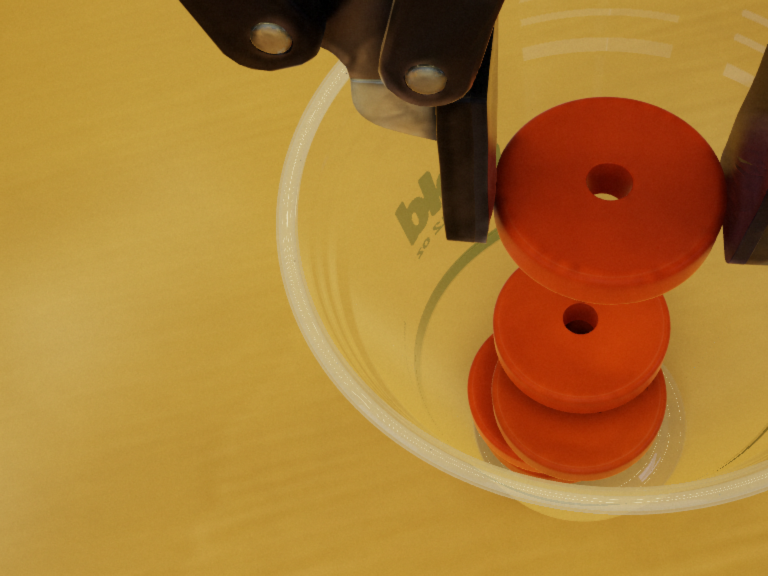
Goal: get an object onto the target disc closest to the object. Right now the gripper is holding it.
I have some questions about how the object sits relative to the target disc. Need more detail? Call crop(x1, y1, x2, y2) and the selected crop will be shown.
crop(310, 50, 720, 460)
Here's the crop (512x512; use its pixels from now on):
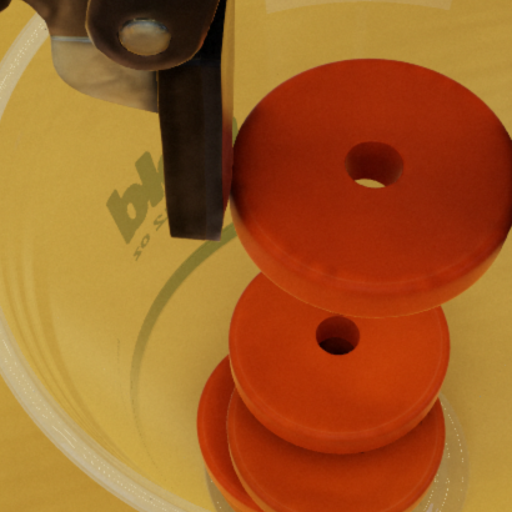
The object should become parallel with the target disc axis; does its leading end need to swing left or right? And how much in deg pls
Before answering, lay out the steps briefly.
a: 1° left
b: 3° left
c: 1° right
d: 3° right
Leading end at [365, 201]
10 mm back along its center line: [375, 160]
If it were straight, that would be at [370, 162]
The difference has a component of 4.1 px right
At about 7.83 px/mm, that's 4.1 / 7.83 = 0.5 mm
Its top leans asin(0.5 / 10) = 3° that way, so its leading end points left
Final answer: d
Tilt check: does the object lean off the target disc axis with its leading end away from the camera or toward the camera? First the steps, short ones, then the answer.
Leading end at [365, 201]
10 mm back along its center line: [375, 160]
If it were straight, that would be at [370, 162]
The difference has a component of 2.5 px away from the camera
At about 6.39 px/mm, that's 2.5 / 6.39 = 0.4 mm
Its top leans asin(0.4 / 10) = 2° that way, so its leading end points toward the camera
Final answer: toward
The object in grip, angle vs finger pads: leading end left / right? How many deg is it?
0°
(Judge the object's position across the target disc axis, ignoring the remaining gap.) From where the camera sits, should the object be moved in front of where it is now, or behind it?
in front
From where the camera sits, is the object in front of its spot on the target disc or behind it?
behind
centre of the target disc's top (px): [337, 335]
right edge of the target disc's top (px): [450, 347]
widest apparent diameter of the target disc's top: 221 px
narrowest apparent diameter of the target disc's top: 196 px
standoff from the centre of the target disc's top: 42.0 mm
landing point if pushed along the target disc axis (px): [350, 328]
